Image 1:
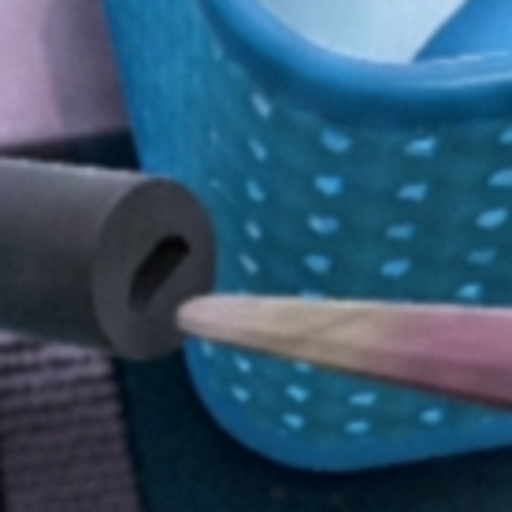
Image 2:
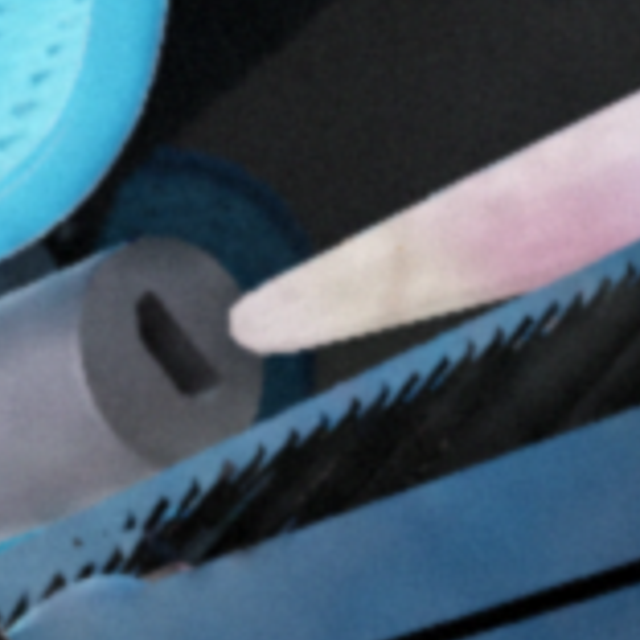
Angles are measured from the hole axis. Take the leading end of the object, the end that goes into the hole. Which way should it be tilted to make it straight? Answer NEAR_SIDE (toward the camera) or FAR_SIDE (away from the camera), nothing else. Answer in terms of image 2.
NEAR_SIDE
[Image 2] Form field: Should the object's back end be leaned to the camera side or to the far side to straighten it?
The back end should be leaned 2° to the far side.
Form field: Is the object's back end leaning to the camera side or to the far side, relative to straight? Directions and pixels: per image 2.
The back end leans 2° to the camera side.
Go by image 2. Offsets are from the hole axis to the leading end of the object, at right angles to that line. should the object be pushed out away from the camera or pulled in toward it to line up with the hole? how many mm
pulled in toward the camera, 2.9 mm
